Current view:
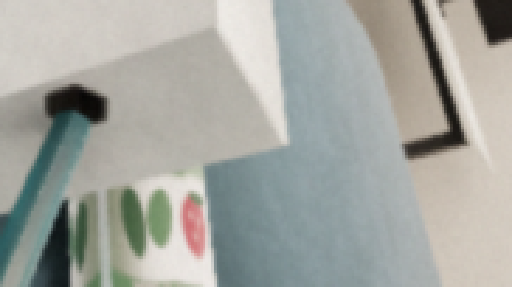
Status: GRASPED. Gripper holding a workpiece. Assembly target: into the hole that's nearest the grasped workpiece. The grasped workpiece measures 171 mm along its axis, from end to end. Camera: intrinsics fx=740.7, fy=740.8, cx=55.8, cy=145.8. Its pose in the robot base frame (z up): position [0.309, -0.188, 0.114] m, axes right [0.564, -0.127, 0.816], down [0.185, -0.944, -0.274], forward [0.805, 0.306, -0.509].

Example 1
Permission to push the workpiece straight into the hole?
Not yet. Tilt the workpiece's tail end 14° right and 5° to the far side, pivoting on its leading end. Shift the workpiece 2.5 mm to the near side. Then push it straight in.

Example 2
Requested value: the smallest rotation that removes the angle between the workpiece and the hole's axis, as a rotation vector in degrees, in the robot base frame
[-7, 3, 12]

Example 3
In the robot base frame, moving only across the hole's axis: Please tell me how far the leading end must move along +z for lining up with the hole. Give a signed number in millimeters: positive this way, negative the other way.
1.7

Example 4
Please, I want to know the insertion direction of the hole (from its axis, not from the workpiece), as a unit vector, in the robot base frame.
[0.36, 0.93, 0.00]

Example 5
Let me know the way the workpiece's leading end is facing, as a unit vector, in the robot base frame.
[0.55, 0.83, 0.13]
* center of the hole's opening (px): (76, 107)
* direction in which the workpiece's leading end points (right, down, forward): [0.31, -0.71, 0.63]
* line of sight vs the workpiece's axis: 49°
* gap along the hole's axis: 1.6 mm
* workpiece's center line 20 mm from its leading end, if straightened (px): (65, 216)
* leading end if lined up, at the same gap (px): (75, 114)
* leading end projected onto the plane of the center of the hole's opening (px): (74, 115)
